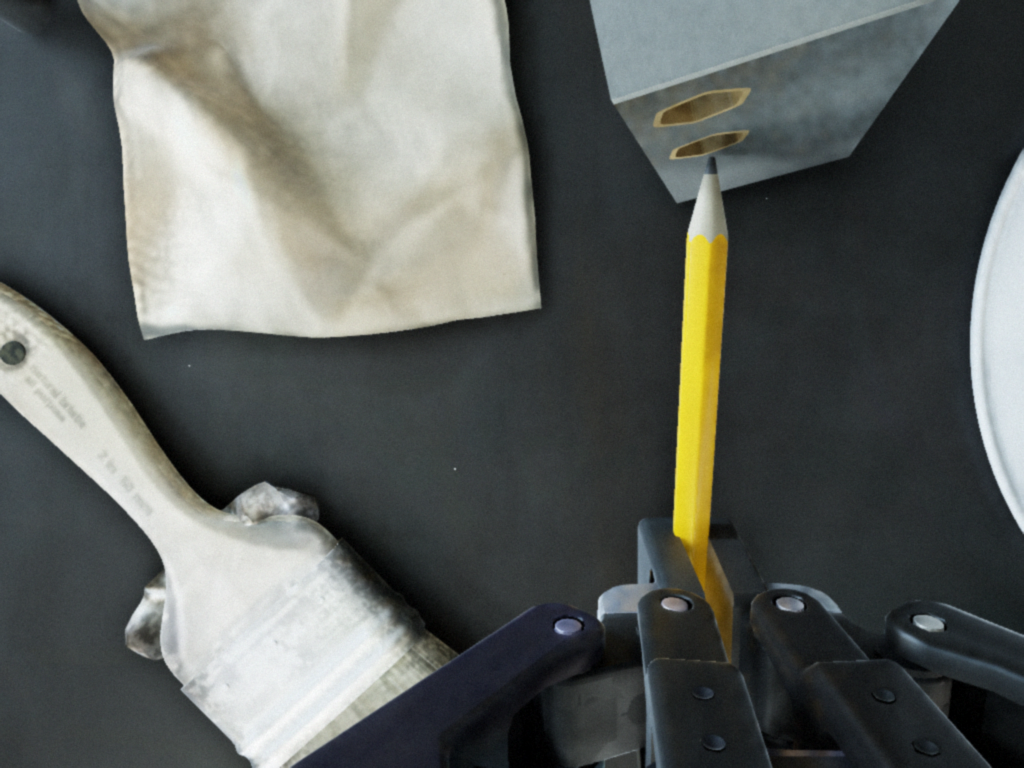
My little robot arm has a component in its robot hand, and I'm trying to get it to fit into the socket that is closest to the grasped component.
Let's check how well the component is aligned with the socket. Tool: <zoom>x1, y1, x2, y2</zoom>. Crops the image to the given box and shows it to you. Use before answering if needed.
<zoom>590, 100, 800, 310</zoom>
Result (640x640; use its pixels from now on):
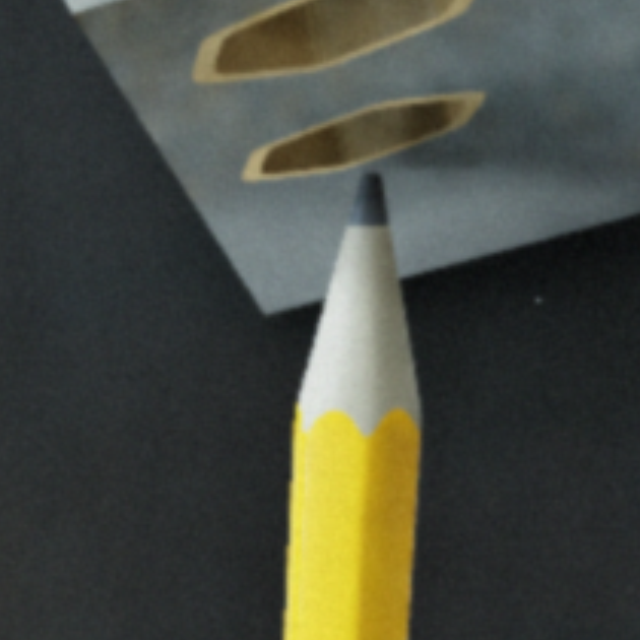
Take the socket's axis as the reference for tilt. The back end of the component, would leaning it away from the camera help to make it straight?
No
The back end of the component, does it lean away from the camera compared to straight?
Yes
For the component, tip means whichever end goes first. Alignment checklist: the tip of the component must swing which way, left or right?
left
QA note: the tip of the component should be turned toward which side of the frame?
Left
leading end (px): (371, 172)
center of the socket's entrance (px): (360, 138)
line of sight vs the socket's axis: 78.0 degrees
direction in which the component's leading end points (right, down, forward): [-0.03, -0.95, -0.32]
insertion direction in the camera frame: [-0.22, -0.98, -0.04]
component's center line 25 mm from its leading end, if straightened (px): (458, 587)
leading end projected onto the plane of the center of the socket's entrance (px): (364, 136)
